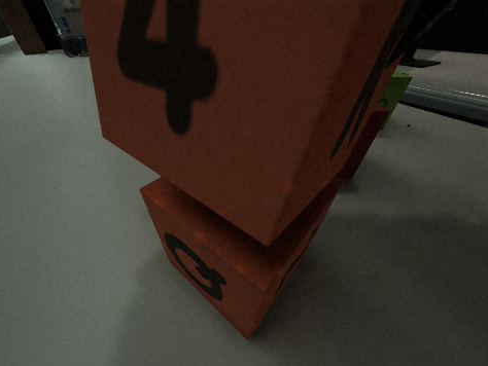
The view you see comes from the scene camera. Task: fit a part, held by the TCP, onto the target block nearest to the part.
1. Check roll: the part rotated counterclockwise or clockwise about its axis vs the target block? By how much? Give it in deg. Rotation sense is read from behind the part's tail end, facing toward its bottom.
counterclockwise, 0.4°
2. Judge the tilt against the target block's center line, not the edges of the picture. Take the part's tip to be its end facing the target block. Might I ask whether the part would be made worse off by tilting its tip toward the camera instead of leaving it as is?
Yes
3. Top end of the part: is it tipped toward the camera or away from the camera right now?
away
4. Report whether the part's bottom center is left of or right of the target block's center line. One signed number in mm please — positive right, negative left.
-3.2
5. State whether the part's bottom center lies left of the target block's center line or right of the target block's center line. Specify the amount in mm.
left, 3.2 mm
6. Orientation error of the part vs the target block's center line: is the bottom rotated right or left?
left
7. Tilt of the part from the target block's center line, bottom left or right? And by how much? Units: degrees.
left, 9.1°
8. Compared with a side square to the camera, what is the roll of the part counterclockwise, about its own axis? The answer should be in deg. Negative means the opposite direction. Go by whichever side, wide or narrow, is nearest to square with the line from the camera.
-33.6
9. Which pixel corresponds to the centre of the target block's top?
[243, 184]
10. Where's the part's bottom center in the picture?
[234, 155]
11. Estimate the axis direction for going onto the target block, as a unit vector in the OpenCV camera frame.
[0.00, 0.72, 0.69]
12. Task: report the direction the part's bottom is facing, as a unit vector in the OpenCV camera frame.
[-0.17, 0.83, 0.53]
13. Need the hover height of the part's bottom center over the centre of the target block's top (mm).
12.0 mm
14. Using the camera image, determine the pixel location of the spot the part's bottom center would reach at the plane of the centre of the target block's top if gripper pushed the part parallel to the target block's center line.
[233, 187]
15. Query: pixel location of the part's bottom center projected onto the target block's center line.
[245, 152]
